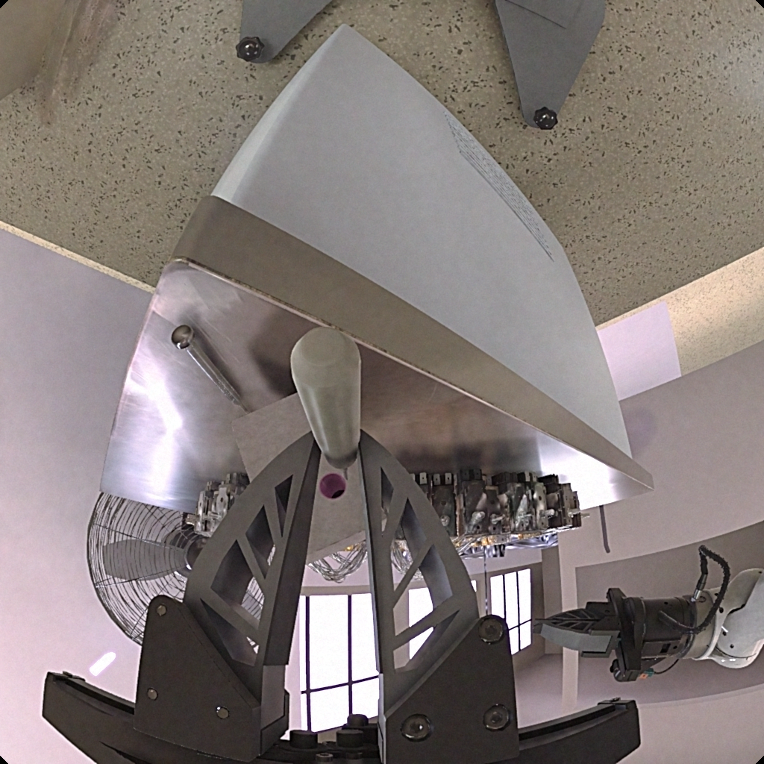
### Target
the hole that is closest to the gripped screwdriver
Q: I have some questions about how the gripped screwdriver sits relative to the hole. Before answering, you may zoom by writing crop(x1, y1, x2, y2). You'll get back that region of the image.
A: crop(300, 420, 400, 520)
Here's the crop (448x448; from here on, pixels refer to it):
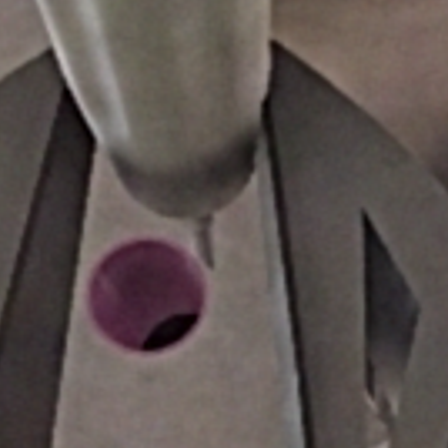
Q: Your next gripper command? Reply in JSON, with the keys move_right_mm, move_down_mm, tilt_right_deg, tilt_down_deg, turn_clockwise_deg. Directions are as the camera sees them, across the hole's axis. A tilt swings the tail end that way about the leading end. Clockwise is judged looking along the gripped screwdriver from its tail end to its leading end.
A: {"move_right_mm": -7.7, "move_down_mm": 0.0, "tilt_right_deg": -3, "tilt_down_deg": 1, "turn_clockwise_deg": 0}
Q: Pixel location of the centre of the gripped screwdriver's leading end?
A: (206, 264)
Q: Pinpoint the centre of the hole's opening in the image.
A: (146, 295)
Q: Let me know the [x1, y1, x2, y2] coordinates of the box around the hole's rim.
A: [90, 240, 203, 351]
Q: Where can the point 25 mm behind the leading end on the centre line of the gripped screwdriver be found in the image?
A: (193, 192)
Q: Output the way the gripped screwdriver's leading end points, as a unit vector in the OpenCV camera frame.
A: [-0.05, 0.48, 0.88]
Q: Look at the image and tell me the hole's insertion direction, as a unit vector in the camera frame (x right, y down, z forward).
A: [0.00, 0.47, 0.89]
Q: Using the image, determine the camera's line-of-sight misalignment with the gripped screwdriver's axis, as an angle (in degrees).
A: 14
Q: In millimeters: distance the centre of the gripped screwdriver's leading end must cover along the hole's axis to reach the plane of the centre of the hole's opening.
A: Unclear when looking along the axis: about 7 to 25 mm. A side view would help.
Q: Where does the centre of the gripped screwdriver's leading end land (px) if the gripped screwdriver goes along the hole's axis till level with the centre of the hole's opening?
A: (220, 296)
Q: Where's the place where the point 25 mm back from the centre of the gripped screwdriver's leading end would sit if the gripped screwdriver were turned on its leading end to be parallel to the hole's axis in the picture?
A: (176, 195)
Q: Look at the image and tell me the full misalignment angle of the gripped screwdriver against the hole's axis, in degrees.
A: 3
